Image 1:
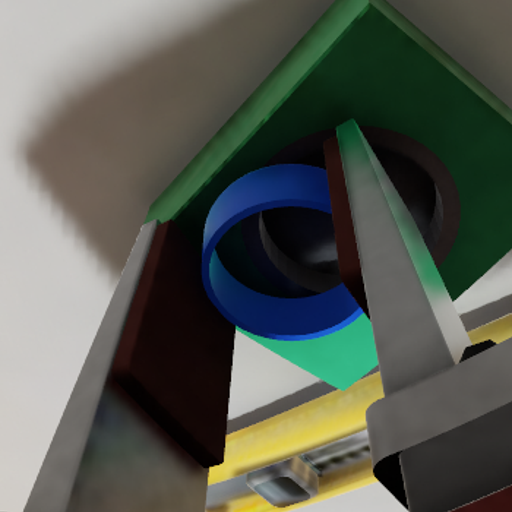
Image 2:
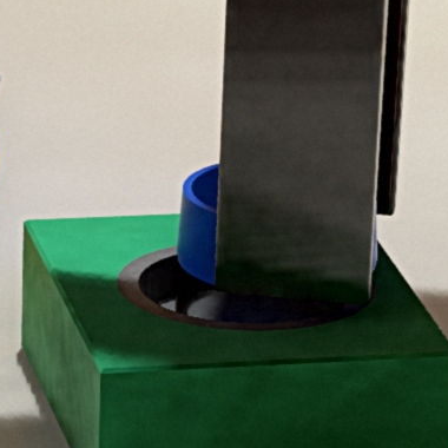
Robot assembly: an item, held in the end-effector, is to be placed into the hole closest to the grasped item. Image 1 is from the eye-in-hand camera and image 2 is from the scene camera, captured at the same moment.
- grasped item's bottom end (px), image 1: (291, 238)
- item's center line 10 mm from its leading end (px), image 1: (291, 268)
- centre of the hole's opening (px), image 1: (352, 225)
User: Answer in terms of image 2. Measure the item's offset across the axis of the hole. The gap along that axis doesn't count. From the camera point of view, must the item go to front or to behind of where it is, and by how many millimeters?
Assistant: To front, 11 mm
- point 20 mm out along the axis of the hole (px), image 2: (250, 168)
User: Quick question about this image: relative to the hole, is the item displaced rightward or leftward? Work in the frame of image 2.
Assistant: It's displaced rightward.
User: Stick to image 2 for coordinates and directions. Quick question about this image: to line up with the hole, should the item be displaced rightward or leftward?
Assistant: It should be displaced leftward.
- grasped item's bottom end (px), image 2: (276, 259)
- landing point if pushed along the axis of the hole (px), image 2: (276, 262)
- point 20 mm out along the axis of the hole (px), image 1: (361, 288)
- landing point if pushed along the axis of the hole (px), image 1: (291, 236)
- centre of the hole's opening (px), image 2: (246, 284)
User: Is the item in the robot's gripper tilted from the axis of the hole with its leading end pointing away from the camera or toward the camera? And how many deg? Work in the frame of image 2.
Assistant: away, 1 degree
